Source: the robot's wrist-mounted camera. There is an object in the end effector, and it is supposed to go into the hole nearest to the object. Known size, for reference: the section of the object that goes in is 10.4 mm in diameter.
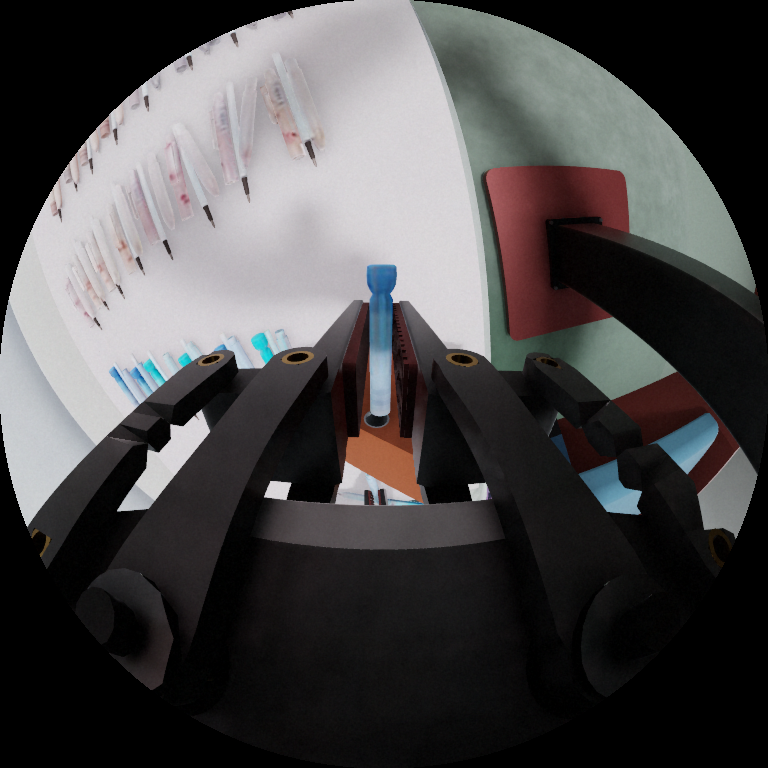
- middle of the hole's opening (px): x=376, y=418
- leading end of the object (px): x=380, y=410
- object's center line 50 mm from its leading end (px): x=380, y=318
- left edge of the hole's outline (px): x=365, y=418
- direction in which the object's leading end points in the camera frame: [-0.01, 0.90, 0.44]
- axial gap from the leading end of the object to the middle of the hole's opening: 2 mm
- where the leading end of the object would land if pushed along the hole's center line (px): x=380, y=413
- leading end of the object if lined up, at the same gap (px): x=376, y=415
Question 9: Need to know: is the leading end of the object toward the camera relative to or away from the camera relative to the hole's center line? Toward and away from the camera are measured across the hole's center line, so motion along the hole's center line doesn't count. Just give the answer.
away
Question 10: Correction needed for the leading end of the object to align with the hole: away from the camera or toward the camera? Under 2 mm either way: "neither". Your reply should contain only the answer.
toward
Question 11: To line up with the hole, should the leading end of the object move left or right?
left
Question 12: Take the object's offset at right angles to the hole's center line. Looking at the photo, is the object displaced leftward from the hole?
No
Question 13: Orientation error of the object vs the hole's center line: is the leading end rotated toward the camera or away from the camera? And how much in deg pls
toward, 12°
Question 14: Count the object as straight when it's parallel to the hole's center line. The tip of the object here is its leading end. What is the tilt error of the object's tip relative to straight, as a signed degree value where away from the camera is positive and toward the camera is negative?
-12°
